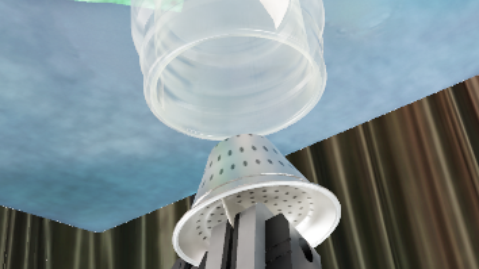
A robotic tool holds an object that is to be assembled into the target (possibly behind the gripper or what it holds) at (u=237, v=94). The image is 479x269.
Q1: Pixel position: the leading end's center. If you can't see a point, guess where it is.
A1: [241, 155]
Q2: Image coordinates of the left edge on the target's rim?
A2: [156, 103]
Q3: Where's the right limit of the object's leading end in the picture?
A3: [275, 149]
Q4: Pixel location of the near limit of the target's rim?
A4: [230, 38]
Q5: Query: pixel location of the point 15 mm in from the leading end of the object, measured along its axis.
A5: [250, 195]
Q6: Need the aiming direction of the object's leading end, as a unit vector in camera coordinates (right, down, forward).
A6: [-0.20, -0.80, 0.56]
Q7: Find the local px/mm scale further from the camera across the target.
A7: 2.0
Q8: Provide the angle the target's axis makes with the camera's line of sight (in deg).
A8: 53°
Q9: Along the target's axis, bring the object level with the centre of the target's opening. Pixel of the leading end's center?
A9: [236, 108]
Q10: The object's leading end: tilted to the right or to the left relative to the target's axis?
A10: left
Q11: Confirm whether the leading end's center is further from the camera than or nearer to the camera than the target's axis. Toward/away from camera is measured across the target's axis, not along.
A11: further
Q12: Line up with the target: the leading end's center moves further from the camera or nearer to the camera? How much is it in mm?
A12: nearer, 7.4 mm
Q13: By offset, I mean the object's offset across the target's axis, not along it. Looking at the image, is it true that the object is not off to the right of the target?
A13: Yes
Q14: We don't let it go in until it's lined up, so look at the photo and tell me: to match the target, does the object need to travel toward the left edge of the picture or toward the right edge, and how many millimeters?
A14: Toward the right edge, 0.8 mm
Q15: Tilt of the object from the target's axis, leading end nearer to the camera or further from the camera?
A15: further
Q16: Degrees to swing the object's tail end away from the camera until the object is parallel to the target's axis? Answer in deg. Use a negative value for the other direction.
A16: 8
